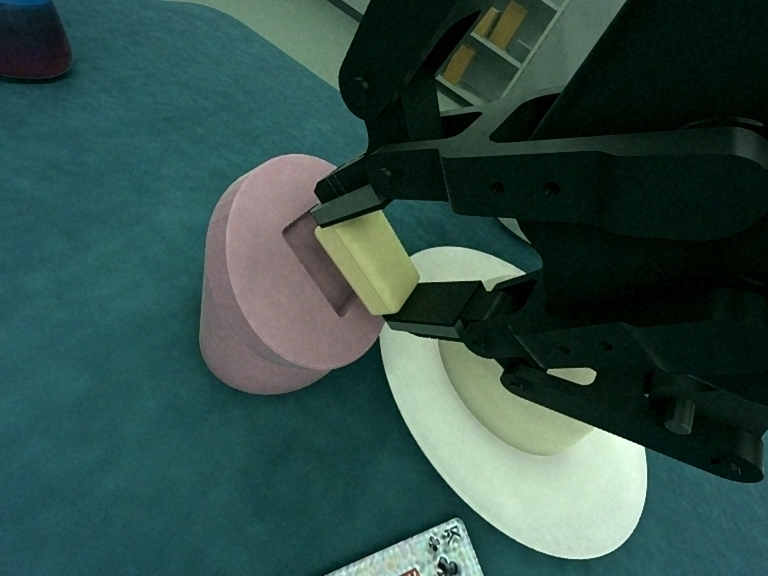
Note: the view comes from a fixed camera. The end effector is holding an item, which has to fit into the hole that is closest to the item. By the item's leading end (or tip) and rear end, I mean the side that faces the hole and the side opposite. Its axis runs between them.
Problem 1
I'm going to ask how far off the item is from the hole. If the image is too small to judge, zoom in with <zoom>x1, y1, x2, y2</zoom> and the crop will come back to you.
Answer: <zoom>230, 180, 460, 410</zoom>
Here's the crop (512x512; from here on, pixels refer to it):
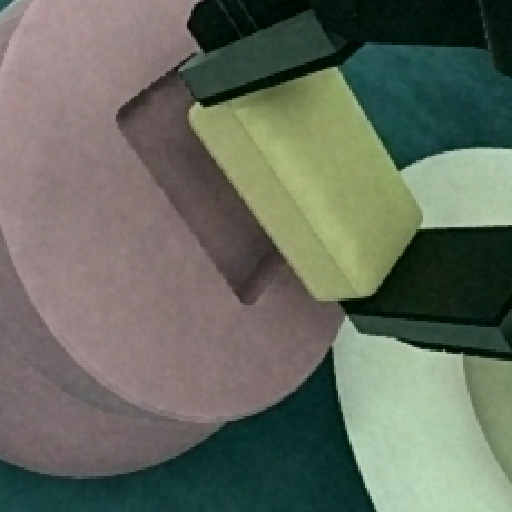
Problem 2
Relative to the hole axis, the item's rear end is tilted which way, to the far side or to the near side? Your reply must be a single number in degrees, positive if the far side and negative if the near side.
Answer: -4
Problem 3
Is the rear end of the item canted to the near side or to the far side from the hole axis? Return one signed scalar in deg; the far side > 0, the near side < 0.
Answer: -4
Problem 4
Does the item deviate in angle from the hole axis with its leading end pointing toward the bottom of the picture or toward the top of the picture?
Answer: Down
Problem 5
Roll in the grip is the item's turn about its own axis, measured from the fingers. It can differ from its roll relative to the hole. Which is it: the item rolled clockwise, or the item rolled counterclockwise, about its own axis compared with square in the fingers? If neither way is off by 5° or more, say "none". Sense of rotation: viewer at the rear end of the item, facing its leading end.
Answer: none
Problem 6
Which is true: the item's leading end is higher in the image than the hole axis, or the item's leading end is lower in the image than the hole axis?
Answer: Lower
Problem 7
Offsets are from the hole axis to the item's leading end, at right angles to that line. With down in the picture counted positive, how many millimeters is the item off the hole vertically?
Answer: 2.3 mm
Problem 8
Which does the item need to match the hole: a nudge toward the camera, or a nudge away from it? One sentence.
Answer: It needs a nudge toward the camera.
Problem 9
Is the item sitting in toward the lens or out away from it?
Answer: out
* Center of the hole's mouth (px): (224, 180)
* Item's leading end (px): (285, 179)
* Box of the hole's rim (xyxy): [110, 44, 311, 314]
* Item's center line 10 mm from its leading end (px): (324, 168)
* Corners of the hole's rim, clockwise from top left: (110, 116), (198, 44), (311, 229), (249, 314)
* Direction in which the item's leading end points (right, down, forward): [-0.73, 0.13, 0.67]
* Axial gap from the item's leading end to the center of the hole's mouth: 14.5 mm
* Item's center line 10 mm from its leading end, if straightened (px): (327, 169)
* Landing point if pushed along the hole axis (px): (230, 191)
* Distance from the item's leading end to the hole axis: 2.6 mm
